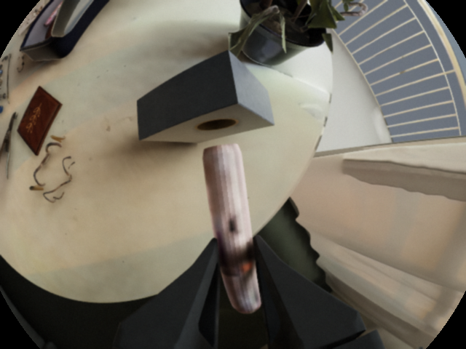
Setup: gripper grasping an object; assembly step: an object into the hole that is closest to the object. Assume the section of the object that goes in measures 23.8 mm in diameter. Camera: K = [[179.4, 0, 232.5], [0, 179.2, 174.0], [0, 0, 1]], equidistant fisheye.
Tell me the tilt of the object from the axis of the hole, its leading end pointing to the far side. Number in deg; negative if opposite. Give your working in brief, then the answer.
If it were straight, the object would be seen about 83° from end-on
It's seen about 83° from end-on
Its rear end leans 83 - 83 = 0°
Answer: 0
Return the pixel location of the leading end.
(220, 147)
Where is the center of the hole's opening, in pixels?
(216, 125)
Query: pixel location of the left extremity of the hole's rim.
(196, 128)
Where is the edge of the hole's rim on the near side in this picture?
(215, 119)
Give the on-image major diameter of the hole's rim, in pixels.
40
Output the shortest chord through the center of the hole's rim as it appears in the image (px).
9
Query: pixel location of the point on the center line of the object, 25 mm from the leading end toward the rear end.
(227, 188)
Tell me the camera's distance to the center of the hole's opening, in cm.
12.3 cm
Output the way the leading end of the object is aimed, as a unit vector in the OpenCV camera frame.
[-0.15, -0.99, -0.03]
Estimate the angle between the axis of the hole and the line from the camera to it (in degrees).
76
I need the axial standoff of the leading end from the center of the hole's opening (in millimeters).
17.0
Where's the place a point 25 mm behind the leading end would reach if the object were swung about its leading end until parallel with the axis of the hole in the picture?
(227, 188)
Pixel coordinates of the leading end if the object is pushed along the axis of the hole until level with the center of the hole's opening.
(216, 119)
